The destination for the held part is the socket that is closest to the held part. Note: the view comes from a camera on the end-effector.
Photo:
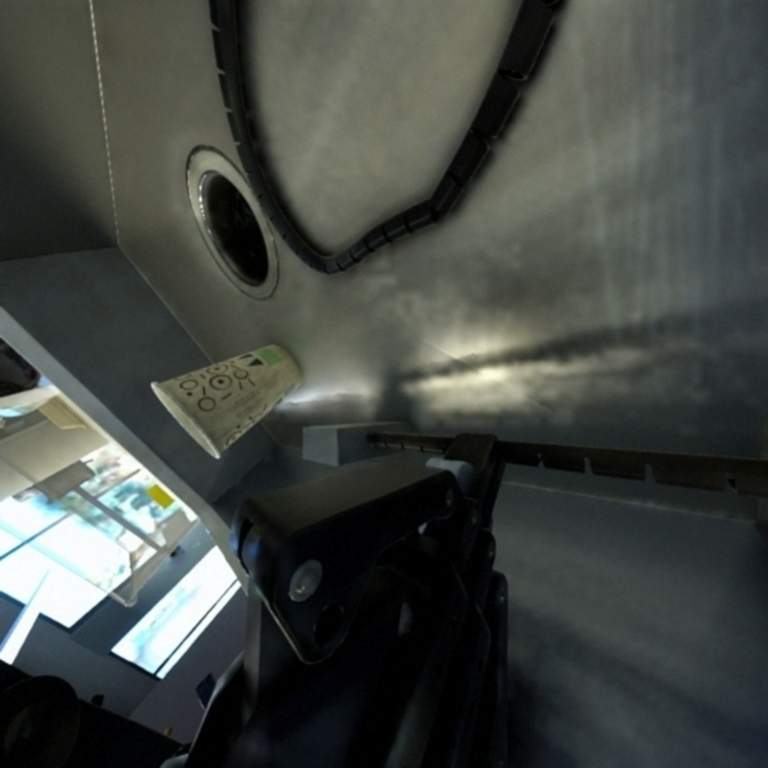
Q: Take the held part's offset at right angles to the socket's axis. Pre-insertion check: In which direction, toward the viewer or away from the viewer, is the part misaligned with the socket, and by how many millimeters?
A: Away from the viewer, 3.0 mm
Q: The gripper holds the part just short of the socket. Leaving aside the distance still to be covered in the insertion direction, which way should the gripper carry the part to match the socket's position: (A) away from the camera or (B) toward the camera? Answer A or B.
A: B
